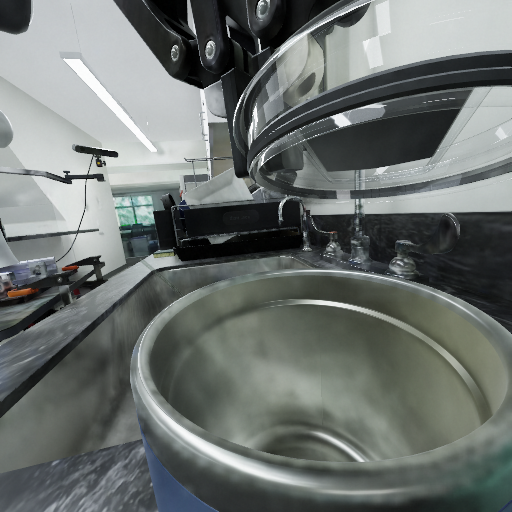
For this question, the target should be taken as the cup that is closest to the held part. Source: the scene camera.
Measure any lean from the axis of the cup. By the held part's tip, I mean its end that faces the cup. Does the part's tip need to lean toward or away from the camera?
It needs to lean away from the camera.

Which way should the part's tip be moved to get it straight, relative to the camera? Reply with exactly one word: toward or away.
away

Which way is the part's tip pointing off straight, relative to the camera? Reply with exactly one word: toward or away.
toward

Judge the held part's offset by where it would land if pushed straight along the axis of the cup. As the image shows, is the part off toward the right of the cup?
Yes

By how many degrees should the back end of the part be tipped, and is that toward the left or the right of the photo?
3°, toward the left.

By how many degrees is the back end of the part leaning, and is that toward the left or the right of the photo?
3°, toward the right.

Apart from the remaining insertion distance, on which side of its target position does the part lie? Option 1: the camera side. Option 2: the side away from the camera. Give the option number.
2

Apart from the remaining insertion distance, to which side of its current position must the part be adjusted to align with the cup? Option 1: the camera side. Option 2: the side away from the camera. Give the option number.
1

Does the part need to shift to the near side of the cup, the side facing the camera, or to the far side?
near
